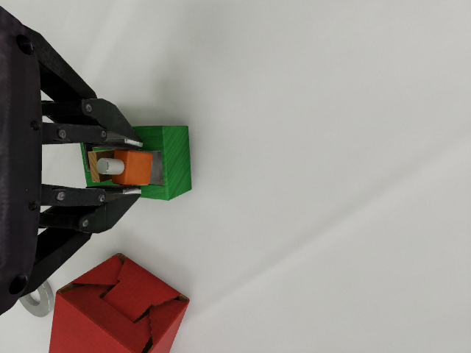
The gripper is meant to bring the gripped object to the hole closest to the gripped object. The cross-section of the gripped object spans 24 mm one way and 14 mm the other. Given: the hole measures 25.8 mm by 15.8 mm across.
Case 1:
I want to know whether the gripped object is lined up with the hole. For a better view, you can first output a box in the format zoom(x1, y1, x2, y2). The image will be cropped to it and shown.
zoom(70, 120, 170, 220)
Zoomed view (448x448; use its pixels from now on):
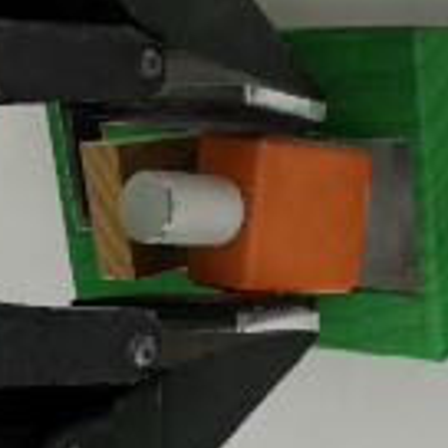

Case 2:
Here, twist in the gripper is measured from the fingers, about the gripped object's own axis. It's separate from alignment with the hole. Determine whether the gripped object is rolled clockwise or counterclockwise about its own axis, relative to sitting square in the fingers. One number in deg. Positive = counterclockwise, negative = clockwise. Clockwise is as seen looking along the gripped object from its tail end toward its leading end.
-6

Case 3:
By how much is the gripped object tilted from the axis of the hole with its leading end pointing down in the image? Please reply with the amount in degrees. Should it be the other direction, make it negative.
12

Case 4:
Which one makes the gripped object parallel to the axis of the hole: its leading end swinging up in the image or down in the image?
up

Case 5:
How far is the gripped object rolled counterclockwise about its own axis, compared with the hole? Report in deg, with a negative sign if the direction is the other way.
-5

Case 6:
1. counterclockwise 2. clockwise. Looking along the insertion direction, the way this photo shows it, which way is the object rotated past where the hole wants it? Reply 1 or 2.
2

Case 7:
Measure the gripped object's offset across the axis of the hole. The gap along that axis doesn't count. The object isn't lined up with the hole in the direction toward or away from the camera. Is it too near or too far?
Too far

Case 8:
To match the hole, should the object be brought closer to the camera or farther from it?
Closer

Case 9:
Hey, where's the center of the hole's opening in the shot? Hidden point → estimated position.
(372, 215)

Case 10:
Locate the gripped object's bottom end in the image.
(338, 216)

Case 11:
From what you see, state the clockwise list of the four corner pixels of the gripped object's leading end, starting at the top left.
(315, 144), (377, 152), (361, 289), (301, 278)

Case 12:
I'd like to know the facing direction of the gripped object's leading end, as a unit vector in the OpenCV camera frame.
[0.36, 0.00, 0.93]

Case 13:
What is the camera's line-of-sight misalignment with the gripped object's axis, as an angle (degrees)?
43

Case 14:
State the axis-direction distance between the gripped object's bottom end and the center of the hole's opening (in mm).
3.8

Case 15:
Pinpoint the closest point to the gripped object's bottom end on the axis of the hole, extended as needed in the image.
(356, 219)

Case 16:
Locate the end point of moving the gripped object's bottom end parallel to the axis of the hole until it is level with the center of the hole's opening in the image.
(354, 212)
